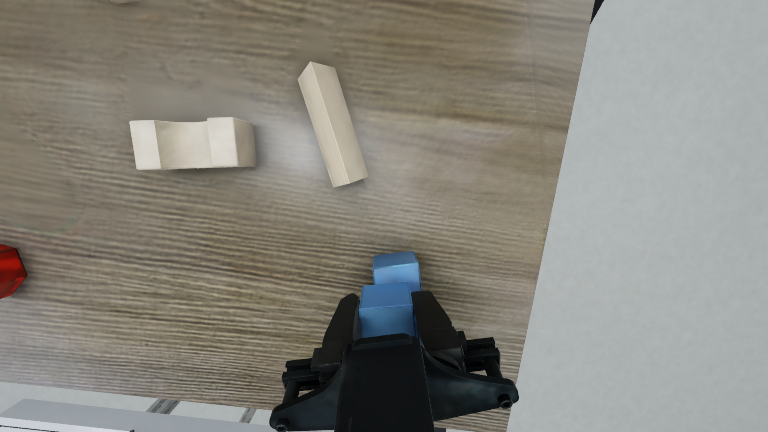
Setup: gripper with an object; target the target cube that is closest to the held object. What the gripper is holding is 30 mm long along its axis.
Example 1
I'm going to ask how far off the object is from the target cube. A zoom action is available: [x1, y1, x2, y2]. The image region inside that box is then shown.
[330, 240, 450, 360]
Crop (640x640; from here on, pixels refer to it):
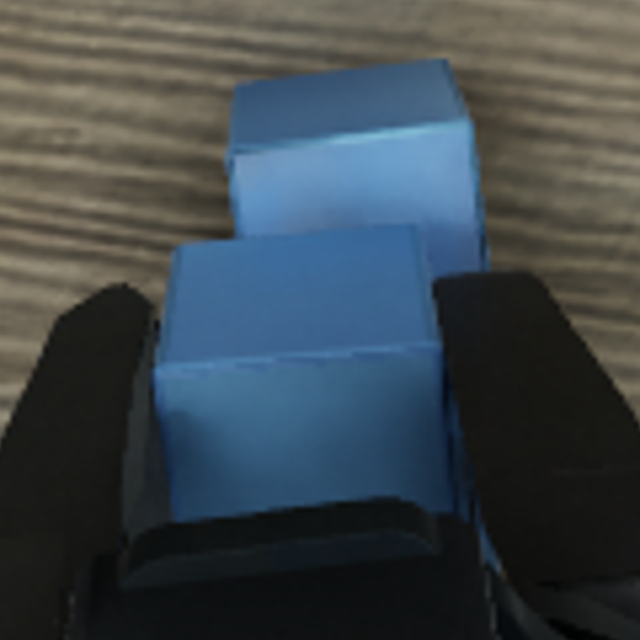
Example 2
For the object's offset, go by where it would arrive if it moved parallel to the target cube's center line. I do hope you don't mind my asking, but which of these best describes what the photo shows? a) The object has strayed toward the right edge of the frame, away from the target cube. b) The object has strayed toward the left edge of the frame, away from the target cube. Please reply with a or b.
b
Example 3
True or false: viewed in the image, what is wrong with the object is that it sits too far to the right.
False
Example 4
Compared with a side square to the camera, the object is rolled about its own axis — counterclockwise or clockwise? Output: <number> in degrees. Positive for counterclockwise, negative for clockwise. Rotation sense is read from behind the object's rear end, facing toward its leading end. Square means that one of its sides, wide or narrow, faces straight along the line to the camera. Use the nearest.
5
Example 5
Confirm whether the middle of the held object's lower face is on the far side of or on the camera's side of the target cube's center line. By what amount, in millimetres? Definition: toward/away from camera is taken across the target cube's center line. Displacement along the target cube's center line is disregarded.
9 mm to the far side
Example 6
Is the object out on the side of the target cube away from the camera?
Yes
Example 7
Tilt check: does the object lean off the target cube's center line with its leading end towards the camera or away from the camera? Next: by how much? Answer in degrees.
4 degrees towards
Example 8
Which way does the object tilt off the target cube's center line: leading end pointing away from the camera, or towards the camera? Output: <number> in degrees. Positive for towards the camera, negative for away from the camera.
4
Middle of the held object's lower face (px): (308, 340)
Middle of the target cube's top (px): (363, 256)
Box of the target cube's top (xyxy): [221, 118, 502, 390]
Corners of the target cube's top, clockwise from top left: (221, 149), (474, 118), (502, 360), (254, 390)
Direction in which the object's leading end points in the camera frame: [0.00, -0.22, 0.98]
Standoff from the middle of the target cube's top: 3 mm
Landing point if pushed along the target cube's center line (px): (307, 329)
